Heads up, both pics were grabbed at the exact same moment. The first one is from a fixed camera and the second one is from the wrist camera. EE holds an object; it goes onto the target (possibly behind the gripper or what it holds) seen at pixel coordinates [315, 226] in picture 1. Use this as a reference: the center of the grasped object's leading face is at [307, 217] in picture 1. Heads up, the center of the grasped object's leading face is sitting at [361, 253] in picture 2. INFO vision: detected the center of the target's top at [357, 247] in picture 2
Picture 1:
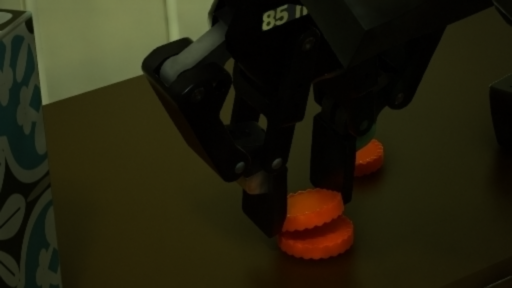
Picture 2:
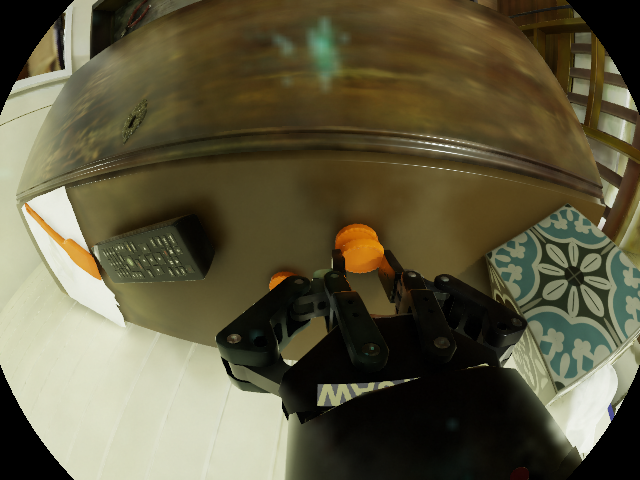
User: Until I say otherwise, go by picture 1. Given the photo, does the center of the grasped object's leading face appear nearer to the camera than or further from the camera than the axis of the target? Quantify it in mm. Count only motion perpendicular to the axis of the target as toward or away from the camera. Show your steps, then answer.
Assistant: Picture 1: leading end at [307, 217], target at [315, 226]
Picture 2: leading end at [361, 253], target at [357, 247]
Let g be the gap along the axis, d the offset away from picture 1's camera, and s the offset to the right in picture 1
s ≈ -3.2 mm
In picture 1 it looks 4.2 mm out along the axis: 0.88 g + 0.48 d = 4.2
In picture 2 it looks 2.8 mm across the axis (right is positive): -0.7 d - 0.72 s = 2.8
Solving: g = 5.2 mm, d = -0.7 mm
Answer: Nearer, 0.7 mm

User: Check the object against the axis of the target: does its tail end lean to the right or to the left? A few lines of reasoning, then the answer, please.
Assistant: Leading end at [307, 217]
10 mm back along its center line: [301, 194]
If it were straight, that would be at [306, 195]
The difference has a component of 4.7 px to the left
At about 2.41 px/mm, that's 4.7 / 2.41 = 2.0 mm
Its tail end leans asin(2.0 / 10) = 12° that way, so its leading end points to the right
Answer: Left

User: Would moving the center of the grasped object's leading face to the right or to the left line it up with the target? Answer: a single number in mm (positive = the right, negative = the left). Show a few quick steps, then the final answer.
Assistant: Leading end at [307, 217], target at [315, 226]
Gap along the axis ≈ 5.2 mm
Pushed straight on, it lands at [307, 227]
Its miss has a component of 7.6 px to the left
Scale that way ≈ 2.39 px/mm
Offset = 7.6 / 2.39 = 3.2 mm
Answer: 3.2

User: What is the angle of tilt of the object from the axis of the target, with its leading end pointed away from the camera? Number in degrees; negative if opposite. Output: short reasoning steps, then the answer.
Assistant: If it were straight, the object would be seen about 61° from end-on
It's seen about 71° from end-on
Its tail end leans 71 - 61 = 10° further from the camera, so its leading end points nearer to the camera
Answer: -10
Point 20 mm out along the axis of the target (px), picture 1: [313, 184]
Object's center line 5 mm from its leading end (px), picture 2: [362, 258]
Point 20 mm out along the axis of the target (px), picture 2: [358, 264]
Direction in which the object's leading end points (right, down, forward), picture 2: [0.02, -0.75, 0.66]
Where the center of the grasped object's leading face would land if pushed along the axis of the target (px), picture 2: [361, 248]

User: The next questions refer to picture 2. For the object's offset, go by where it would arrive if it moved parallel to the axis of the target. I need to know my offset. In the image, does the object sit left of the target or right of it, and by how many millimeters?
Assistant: Right of it, 2.8 mm

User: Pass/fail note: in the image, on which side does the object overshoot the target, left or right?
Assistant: Right

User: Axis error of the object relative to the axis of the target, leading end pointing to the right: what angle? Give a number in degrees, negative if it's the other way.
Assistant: -1
